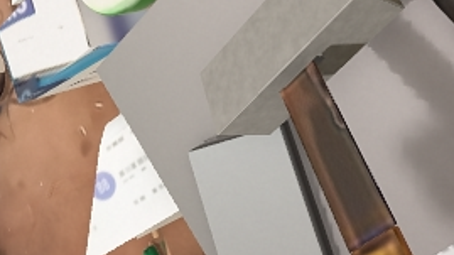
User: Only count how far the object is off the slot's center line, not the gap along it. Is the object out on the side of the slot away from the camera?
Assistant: No
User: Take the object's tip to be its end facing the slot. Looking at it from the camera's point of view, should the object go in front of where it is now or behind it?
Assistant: behind
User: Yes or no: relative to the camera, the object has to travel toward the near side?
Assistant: No
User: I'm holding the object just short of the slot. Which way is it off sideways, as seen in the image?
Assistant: Left.
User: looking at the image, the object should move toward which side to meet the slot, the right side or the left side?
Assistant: the right side
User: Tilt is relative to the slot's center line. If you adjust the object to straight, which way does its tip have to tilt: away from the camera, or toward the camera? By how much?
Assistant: Away from the camera, 5.7 degrees
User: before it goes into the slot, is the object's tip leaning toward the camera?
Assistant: yes
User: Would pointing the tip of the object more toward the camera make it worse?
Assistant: Yes
